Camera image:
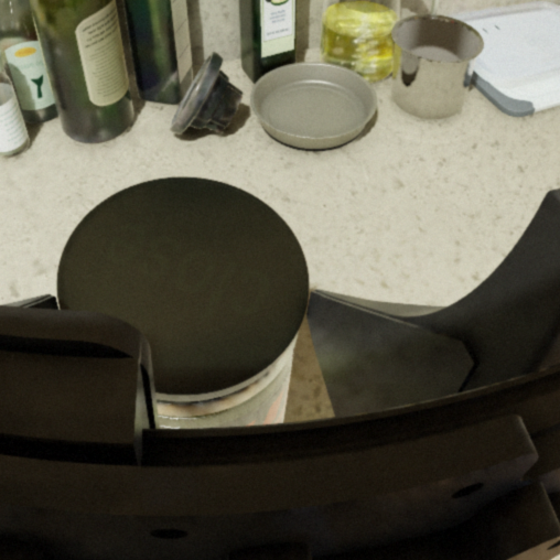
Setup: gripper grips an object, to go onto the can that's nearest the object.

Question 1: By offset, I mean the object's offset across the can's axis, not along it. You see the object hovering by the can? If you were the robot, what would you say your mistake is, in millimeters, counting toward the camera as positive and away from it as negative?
-1.5 mm
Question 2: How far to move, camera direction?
1.5 mm toward the camera.
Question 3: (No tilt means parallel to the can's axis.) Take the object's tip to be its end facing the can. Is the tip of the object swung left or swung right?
It's swung left.
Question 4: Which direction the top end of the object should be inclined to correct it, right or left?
It should be inclined to the left.
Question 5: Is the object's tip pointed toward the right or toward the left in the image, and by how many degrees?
Toward the left, 4°
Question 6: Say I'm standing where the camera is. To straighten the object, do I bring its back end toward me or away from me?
Away
